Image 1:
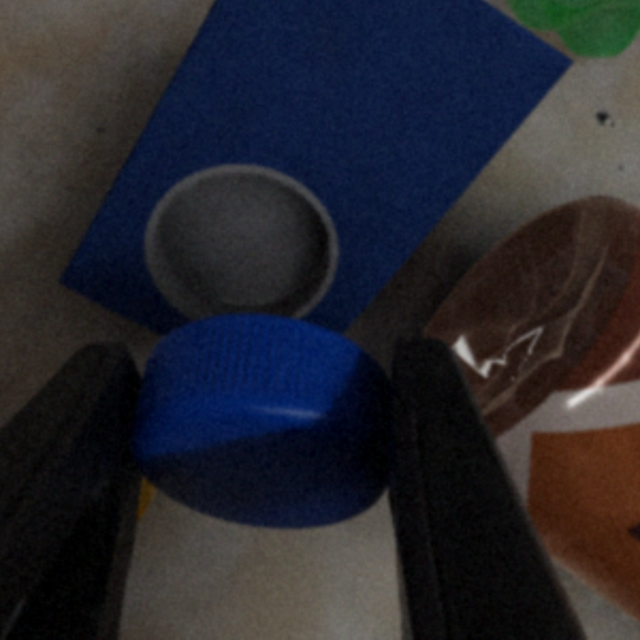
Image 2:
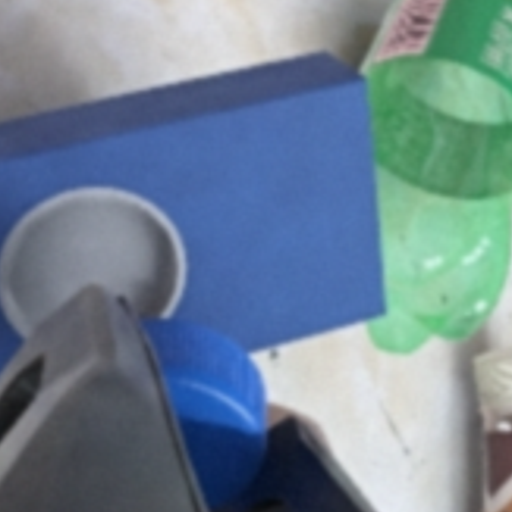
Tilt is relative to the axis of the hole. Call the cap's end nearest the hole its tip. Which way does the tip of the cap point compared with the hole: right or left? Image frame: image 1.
Right

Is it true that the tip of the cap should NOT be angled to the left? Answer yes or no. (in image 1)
no

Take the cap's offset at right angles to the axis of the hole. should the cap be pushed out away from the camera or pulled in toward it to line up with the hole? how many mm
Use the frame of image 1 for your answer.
pushed out away from the camera, 1.9 mm

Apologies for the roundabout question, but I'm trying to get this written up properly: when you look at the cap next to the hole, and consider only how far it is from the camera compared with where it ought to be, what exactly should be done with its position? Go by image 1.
Move it farther from the camera

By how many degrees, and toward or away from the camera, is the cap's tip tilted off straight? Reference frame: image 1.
17 degrees, toward the camera.

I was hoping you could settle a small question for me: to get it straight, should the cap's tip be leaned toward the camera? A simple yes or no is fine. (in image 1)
No

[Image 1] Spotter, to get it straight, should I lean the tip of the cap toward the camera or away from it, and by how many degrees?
Away from the camera, 17°

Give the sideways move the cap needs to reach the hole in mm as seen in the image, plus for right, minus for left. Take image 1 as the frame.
-5.2 mm
